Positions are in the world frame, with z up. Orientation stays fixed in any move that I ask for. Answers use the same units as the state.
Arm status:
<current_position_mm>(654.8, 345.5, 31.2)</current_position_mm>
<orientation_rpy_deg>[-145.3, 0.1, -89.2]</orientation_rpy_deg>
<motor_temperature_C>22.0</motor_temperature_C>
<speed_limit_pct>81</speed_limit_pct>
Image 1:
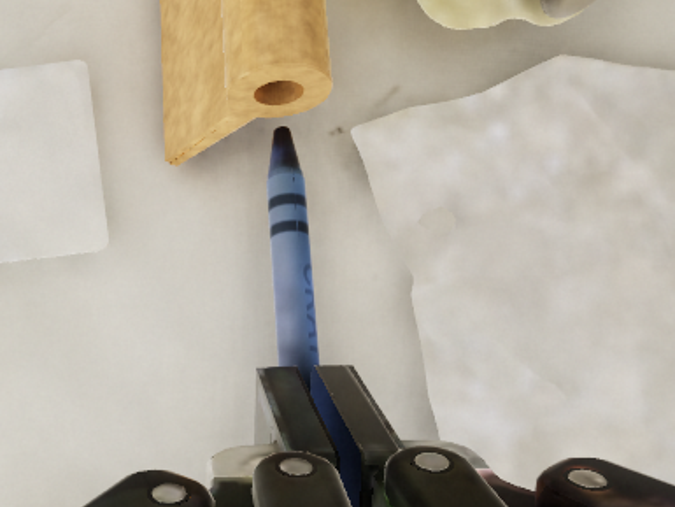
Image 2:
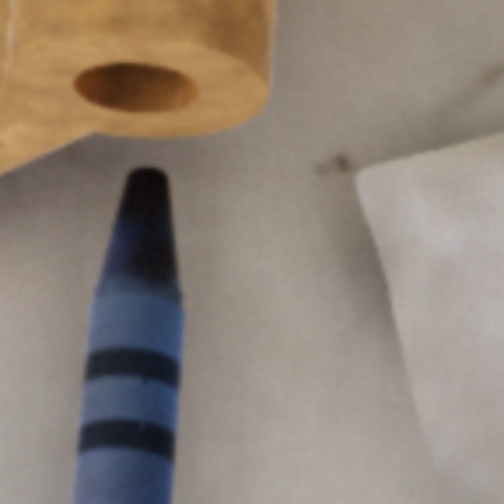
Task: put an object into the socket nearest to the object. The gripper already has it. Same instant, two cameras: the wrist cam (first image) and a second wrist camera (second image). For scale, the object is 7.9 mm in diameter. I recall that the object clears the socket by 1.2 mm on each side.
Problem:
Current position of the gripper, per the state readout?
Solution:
(654.8, 345.5, 31.2)
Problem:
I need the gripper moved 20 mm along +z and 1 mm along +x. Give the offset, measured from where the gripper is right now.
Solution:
(1.0, 0.0, 20.0)
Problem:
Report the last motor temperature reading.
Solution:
22.0 C
